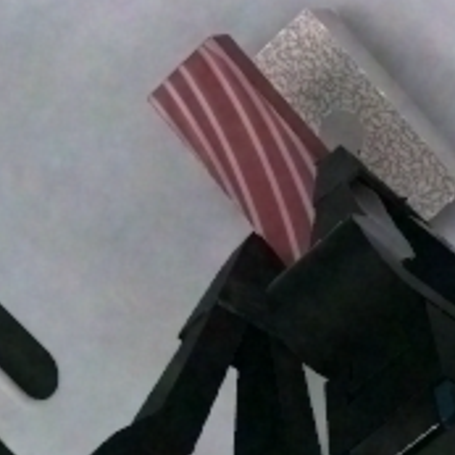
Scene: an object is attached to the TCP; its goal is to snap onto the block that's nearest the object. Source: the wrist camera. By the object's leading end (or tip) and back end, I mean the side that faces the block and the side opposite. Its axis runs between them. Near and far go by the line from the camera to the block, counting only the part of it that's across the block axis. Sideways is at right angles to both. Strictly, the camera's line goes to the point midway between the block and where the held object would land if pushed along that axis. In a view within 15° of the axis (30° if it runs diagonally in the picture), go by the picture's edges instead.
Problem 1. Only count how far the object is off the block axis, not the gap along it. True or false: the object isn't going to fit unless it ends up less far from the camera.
True
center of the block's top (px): [341, 134]
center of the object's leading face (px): [290, 172]
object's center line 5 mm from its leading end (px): [282, 177]
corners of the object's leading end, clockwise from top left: [225, 30], [426, 259], [356, 320], [165, 93]
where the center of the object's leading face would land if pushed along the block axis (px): [332, 147]
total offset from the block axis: 4.9 mm
